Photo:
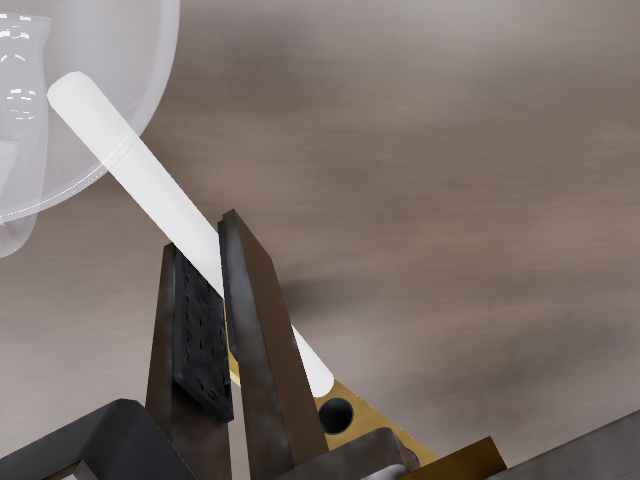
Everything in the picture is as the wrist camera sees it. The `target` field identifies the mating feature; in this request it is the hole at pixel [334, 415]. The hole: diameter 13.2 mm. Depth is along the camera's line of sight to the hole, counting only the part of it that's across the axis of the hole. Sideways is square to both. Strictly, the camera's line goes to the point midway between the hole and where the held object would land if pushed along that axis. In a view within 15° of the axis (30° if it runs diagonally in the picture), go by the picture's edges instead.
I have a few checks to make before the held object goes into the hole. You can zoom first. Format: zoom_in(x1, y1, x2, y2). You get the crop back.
zoom_in(290, 330, 440, 480)
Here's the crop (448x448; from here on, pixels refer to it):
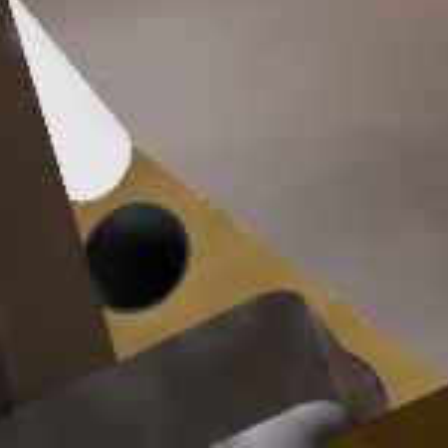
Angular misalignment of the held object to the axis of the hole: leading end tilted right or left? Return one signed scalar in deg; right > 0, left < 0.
4
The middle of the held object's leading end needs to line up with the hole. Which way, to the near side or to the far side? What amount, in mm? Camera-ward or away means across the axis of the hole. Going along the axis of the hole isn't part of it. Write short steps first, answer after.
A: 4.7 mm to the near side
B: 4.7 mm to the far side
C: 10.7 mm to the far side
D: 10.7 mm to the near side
Leading end at (92, 162), hole at (134, 256)
Gap along the axis ≈ 5.9 mm
Pushed straight in, it lands at (107, 184)
Its miss has a component of 74.3 px to the far side
Scale that way ≈ 6.92 px/mm
Offset = 74.3 / 6.92 = 10.7 mm
Answer: D
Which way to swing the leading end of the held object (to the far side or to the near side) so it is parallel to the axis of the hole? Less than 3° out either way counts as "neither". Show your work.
Leading end at (92, 162)
10 mm back along its center line: (57, 121)
If it were straight, that would be at (66, 124)
The difference has a component of 7.7 px to the far side
At about 6.73 px/mm, that's 7.7 / 6.73 = 1.1 mm
Its tail end leans asin(1.1 / 10) = 6° that way, so its leading end points to the near side
Answer: far side
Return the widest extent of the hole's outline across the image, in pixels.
108 px
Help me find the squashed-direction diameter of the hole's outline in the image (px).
94 px
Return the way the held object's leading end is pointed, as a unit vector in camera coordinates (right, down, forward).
[0.43, 0.67, 0.60]
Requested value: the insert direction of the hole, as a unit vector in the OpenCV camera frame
[0.32, 0.66, 0.68]
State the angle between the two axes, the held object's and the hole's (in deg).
8°
